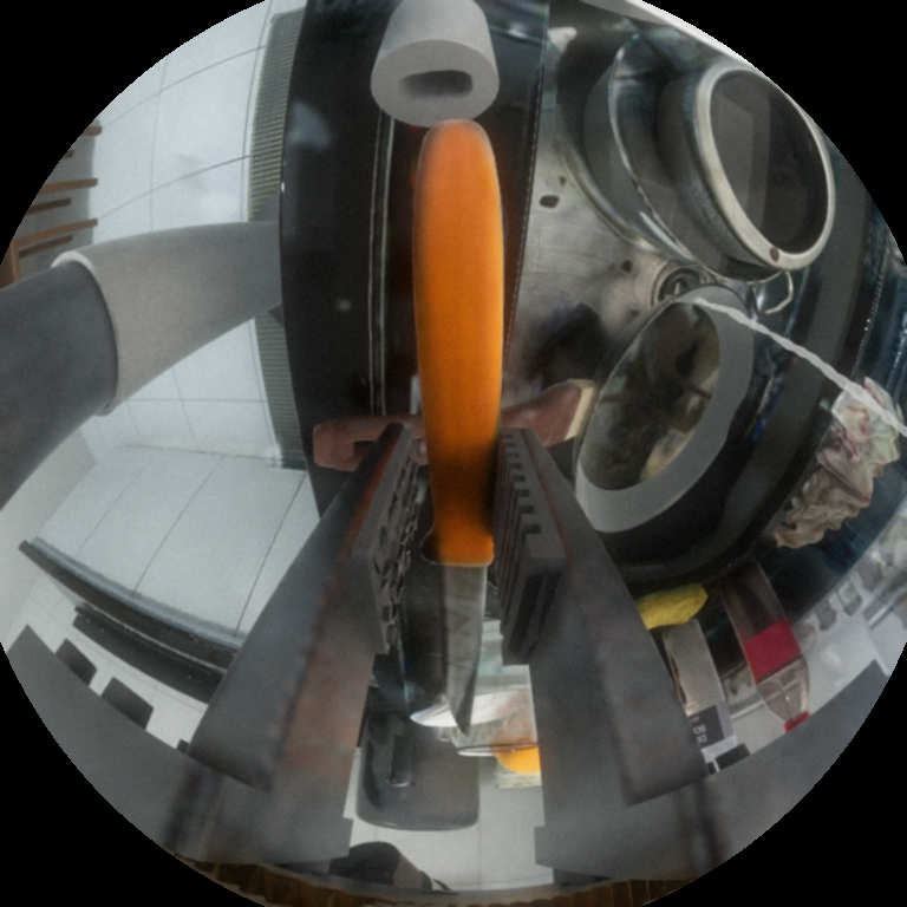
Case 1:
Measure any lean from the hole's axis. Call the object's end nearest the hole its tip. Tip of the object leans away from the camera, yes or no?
No
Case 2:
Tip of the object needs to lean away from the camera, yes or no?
Yes
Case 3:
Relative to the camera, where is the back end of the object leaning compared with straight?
Away from the camera
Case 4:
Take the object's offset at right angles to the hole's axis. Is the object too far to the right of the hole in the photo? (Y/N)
Y
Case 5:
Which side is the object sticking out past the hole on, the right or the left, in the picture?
right
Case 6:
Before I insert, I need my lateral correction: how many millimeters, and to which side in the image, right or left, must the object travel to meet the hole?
4.7 mm, left
